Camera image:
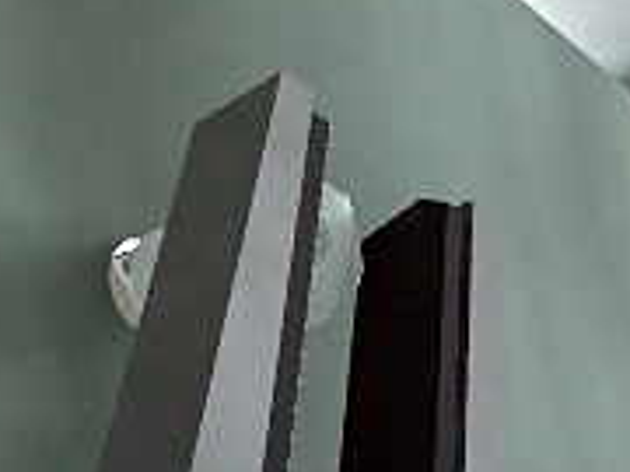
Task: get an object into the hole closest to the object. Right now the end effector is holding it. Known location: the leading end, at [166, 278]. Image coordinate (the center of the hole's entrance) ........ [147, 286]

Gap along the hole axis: 3 mm
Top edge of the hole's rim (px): [130, 238]
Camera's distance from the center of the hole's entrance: 16.3 cm
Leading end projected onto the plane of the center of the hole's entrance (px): [147, 285]
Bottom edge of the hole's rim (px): [165, 334]
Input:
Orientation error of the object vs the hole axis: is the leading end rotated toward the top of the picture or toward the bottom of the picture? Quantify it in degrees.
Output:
2.9 deg up
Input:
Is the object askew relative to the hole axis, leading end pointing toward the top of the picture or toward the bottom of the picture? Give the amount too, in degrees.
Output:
2.9 deg up
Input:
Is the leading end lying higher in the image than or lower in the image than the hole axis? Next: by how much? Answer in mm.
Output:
0 mm
